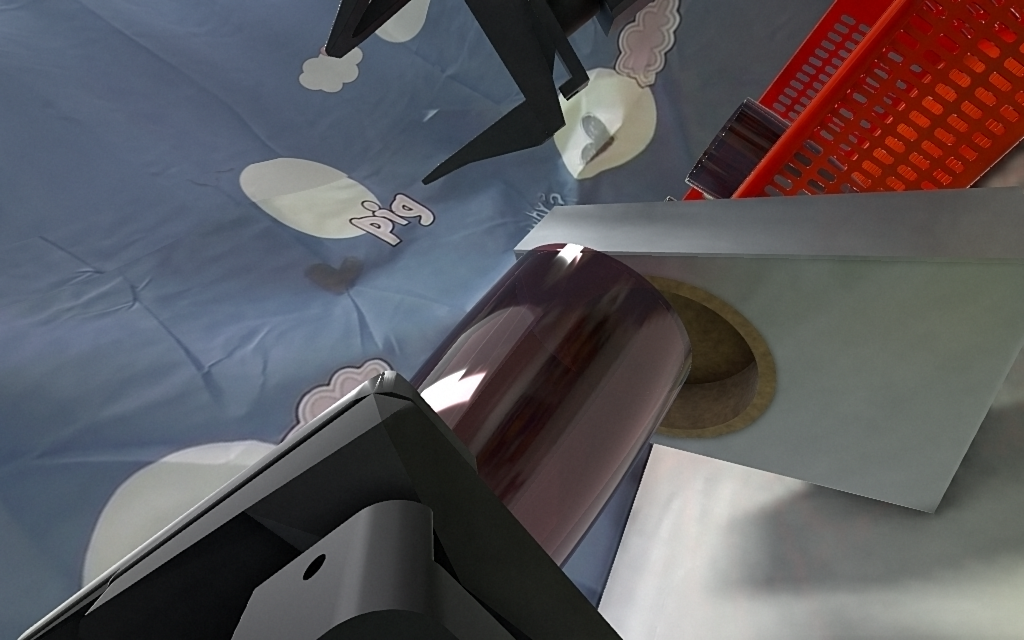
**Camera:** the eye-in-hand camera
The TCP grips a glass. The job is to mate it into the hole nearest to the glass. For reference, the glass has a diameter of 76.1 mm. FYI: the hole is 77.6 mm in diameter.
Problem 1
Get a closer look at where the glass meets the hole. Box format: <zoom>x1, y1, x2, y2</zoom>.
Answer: <zoom>240, 20, 860, 640</zoom>
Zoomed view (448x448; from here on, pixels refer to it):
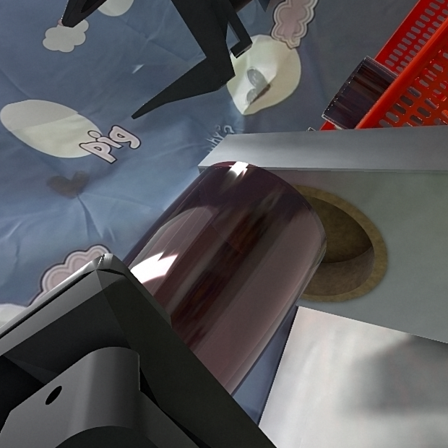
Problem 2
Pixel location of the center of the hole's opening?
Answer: [297, 249]
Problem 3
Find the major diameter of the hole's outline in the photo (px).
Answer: 144
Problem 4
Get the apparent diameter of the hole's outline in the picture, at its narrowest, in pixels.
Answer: 95
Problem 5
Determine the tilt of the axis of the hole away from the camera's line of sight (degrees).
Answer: 46
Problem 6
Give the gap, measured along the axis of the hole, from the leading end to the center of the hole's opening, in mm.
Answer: 13
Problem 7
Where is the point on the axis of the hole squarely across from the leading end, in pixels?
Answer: [291, 265]
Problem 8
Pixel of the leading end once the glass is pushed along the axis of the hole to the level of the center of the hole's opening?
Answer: [262, 207]
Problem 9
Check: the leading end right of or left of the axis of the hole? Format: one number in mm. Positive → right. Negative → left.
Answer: -28
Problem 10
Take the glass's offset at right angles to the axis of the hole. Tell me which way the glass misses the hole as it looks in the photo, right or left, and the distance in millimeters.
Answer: Left, 28 millimeters
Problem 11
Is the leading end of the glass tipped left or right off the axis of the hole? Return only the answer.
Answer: right
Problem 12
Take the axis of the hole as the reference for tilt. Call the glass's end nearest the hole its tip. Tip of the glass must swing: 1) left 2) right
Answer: 1
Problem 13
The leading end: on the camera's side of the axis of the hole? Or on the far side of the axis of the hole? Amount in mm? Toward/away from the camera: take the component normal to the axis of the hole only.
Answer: 18 mm to the camera's side
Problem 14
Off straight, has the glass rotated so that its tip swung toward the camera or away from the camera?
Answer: Toward the camera
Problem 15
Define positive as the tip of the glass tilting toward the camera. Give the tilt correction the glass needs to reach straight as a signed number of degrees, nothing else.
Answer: -9
